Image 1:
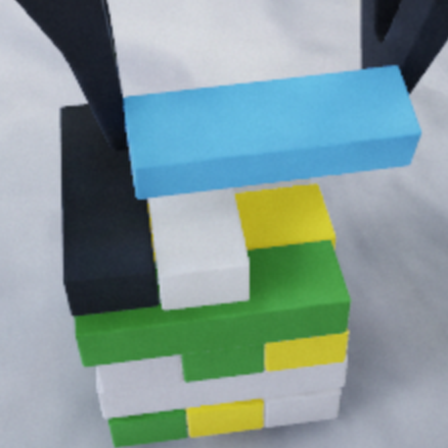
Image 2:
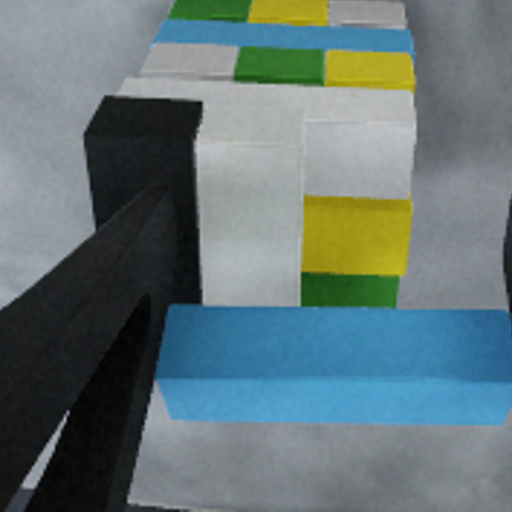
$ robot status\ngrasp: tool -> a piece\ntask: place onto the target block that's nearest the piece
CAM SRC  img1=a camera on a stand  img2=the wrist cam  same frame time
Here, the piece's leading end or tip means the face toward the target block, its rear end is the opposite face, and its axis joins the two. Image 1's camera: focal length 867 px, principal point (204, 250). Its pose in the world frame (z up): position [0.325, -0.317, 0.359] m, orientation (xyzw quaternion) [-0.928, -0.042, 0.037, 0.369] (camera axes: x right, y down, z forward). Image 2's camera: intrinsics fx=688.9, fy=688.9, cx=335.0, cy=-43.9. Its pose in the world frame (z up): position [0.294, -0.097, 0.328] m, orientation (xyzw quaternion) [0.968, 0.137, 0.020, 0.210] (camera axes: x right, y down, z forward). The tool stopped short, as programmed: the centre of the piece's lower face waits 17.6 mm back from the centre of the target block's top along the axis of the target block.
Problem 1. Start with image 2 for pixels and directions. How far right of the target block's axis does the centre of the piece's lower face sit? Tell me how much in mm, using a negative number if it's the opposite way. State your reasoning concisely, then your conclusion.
Leading end at (337, 330), target block at (355, 243)
Gap along the axis ≈ 17.6 mm
Pushed straight on, it lands at (339, 242)
Its miss has a component of 15.9 px left
Scale that way ≈ 5.55 px/mm
Offset = 15.9 / 5.55 = 2.9 mm
Answer: -2.9

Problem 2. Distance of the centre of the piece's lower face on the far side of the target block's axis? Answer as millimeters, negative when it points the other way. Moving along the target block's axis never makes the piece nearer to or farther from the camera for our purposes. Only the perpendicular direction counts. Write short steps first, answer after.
Image 2: leading end at (337, 330), target block at (355, 243)
Image 1: leading end at (267, 148), target block at (280, 214)
Let g be the gap along the axis, d the offset away from image 2's camera, and s the offset to the right in image 2
s ≈ -2.9 mm
In image 2 it looks 12.6 mm out along the axis: 0.73 g + 0.68 d + 0.01 s = 12.6
In image 1 it looks 12.2 mm out along the axis: 0.72 g - 0.67 d + 0.18 s = 12.2
Solving: g = 17.5 mm, d = -0.2 mm
Answer: -0.2

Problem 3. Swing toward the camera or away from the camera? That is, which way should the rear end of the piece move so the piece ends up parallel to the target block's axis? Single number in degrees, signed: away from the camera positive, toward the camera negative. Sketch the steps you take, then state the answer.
If it were straight, the piece would be seen about 53° from end-on
It's seen about 66° from end-on
Its rear end leans 66 - 53 = 13° away from the camera, so its leading end points toward the camera
Answer: -13
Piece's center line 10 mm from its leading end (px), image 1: (271, 114)
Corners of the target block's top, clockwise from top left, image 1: (224, 192), (318, 180), (338, 236), (238, 250)
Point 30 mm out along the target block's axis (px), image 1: (284, 93)
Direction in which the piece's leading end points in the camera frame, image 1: [-0.01, 0.50, 0.86]
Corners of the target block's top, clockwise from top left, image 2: (300, 206), (413, 209), (407, 278), (299, 274)
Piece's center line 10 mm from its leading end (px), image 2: (337, 402)
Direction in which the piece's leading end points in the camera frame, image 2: [0.01, -0.61, 0.79]
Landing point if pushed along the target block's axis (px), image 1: (265, 215)
